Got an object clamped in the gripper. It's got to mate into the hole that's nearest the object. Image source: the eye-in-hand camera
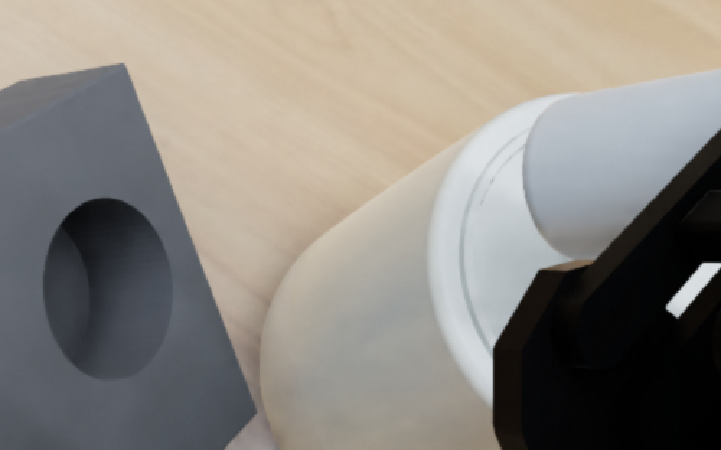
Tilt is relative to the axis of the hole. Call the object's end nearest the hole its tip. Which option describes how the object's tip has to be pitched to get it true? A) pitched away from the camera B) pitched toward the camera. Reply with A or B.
B

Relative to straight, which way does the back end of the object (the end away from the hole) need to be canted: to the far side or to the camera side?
Far side
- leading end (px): (573, 180)
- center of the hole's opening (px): (112, 288)
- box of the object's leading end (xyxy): [517, 98, 624, 263]
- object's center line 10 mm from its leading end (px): (628, 173)
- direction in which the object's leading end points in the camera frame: [-0.80, 0.11, 0.59]
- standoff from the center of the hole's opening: 83.7 mm
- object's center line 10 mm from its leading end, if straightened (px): (638, 172)
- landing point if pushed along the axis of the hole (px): (107, 235)
